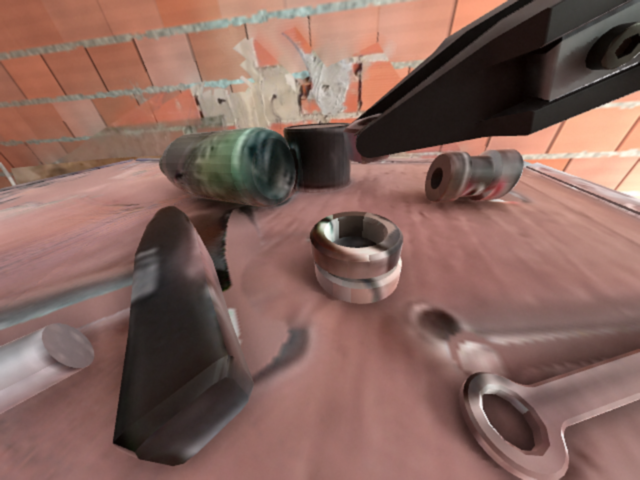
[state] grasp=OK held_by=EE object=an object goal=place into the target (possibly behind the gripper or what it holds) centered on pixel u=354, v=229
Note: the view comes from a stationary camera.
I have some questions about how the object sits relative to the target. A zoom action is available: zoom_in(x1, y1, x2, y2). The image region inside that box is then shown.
zoom_in(260, 40, 490, 270)
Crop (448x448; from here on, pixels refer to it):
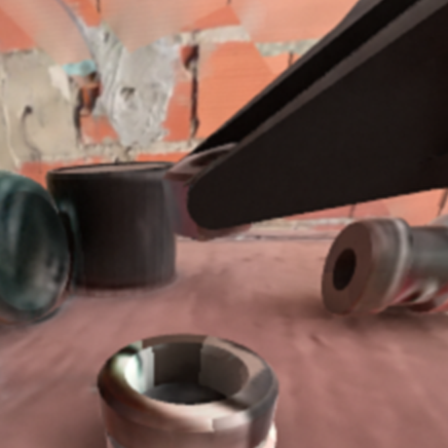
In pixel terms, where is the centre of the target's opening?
[185, 369]
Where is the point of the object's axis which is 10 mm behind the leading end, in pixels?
[212, 157]
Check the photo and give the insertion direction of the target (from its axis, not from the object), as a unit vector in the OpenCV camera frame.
[0.06, 0.83, 0.56]
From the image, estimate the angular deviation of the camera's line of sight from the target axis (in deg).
59 degrees
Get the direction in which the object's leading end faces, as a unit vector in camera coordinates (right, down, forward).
[0.28, 0.74, 0.62]
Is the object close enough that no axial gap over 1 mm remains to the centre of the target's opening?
No
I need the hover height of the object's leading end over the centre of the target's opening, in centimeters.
2.89 cm
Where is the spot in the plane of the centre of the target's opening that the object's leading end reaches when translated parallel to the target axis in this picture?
[207, 370]
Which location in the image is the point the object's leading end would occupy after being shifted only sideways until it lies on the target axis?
[191, 224]
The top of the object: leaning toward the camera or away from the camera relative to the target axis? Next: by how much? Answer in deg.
Toward, 9 degrees
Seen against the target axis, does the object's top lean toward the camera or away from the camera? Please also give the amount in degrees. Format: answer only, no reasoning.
Toward, 9 degrees
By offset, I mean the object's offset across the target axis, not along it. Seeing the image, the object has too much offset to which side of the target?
The right
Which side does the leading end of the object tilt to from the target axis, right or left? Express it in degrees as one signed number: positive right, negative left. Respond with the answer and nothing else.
+11
